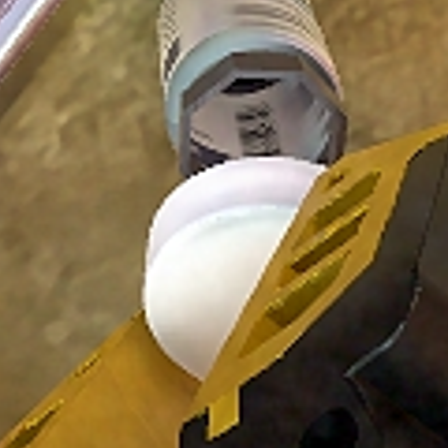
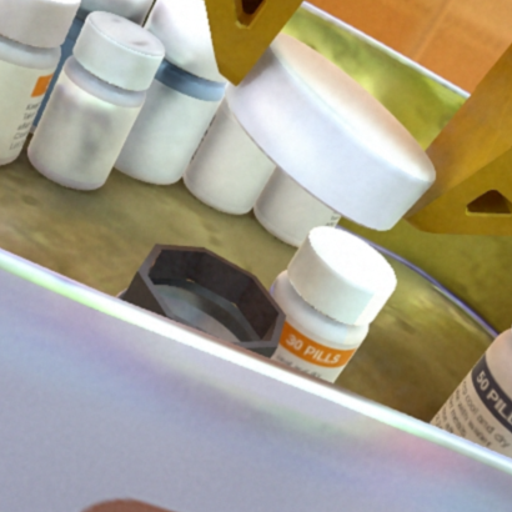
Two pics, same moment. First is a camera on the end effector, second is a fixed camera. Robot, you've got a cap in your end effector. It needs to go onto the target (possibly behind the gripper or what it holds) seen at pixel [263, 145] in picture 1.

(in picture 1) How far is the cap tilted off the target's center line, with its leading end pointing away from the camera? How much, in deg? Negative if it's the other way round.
-8

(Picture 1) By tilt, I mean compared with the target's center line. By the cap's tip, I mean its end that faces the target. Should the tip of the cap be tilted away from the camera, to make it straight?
Yes

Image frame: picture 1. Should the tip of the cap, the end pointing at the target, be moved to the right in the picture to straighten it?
No
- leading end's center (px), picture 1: [270, 252]
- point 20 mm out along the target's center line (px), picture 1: [278, 212]
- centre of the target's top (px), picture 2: [215, 293]
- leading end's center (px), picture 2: [310, 156]
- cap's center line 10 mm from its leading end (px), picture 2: [352, 106]
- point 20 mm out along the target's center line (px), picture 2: [271, 198]
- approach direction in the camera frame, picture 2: [-0.49, 0.78, 0.40]
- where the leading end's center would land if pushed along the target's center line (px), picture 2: [222, 302]
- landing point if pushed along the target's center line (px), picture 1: [249, 146]

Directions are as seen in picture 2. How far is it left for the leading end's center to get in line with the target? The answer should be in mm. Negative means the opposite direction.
1.8

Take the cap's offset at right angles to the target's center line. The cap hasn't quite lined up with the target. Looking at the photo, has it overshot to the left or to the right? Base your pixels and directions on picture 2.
It has overshot to the right.
